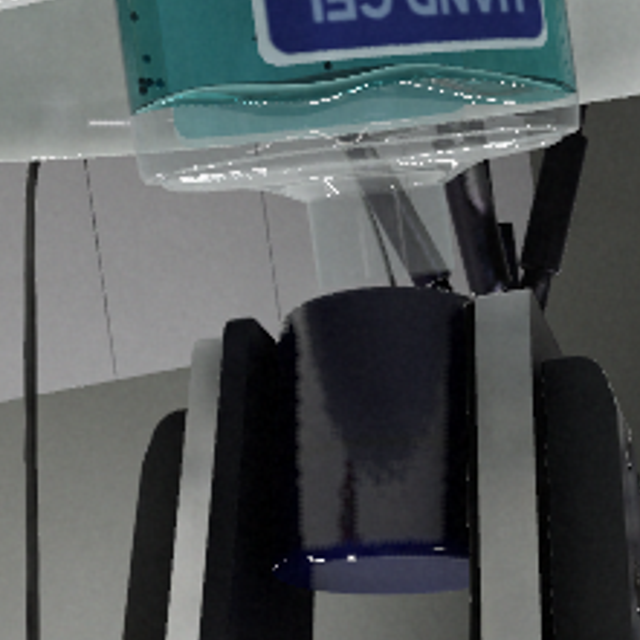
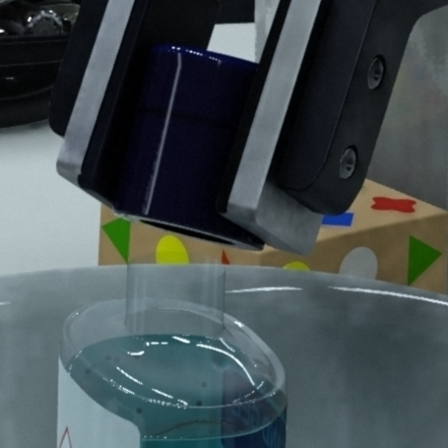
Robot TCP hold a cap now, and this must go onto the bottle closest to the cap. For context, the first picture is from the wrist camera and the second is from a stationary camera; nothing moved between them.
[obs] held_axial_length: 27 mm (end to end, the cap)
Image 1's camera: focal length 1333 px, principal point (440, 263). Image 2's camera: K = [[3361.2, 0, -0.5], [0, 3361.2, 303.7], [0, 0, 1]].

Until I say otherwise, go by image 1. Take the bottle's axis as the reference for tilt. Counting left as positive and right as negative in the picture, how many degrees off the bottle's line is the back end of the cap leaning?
7°
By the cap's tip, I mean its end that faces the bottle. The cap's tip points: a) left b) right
b
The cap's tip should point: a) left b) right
a
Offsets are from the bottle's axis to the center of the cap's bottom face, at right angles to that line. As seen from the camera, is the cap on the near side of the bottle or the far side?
near
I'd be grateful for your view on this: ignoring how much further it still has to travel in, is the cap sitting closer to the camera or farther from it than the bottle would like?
closer
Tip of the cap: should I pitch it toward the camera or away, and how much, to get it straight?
Toward, 24°
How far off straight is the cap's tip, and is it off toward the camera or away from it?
24°, away from the camera
